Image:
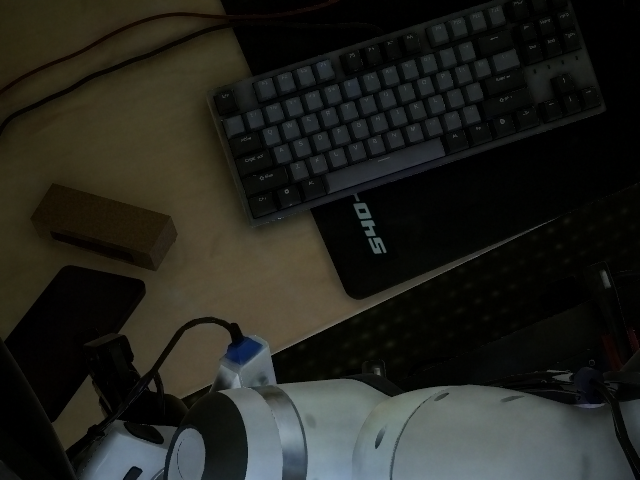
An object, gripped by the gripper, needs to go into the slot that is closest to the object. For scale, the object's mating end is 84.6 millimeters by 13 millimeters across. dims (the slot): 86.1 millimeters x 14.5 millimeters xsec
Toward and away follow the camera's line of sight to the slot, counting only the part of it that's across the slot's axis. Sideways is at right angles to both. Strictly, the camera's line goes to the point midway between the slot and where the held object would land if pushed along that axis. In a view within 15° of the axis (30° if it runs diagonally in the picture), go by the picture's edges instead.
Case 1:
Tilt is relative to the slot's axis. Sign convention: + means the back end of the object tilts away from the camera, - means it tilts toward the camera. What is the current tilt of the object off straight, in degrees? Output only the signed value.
-15
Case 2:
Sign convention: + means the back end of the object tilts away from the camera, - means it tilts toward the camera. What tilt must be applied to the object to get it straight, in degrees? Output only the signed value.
+15
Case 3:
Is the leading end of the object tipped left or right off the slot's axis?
Right
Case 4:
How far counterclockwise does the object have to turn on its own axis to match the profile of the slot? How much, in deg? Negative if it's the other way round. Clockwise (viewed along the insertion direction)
-1
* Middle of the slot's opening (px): (91, 246)
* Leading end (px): (106, 275)
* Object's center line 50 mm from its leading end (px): (80, 311)
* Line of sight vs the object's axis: 50°
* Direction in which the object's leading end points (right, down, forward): [0.38, -0.60, 0.70]
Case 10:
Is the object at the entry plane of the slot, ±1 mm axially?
No
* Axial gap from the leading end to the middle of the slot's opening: 18 mm
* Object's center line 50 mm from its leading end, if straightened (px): (80, 320)
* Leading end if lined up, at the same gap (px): (82, 261)
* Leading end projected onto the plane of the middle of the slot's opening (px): (116, 260)
